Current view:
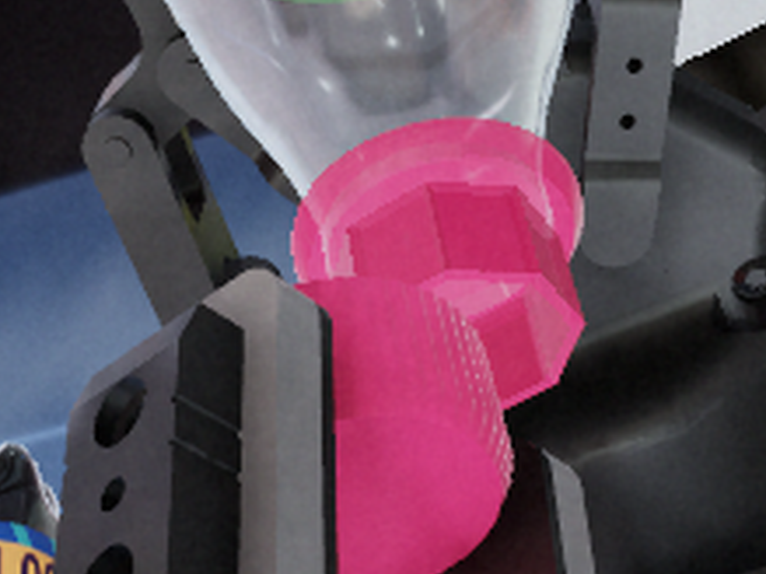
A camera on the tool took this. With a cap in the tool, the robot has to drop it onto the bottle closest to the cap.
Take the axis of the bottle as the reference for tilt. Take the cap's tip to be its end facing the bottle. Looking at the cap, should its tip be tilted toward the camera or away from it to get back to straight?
toward
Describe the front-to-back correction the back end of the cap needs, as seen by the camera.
Leaning away from the camera
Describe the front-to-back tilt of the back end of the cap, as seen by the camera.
Leaning toward the camera
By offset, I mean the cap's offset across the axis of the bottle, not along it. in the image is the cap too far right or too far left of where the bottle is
too far left
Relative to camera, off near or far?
Near
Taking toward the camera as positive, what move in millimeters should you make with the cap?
-4 mm
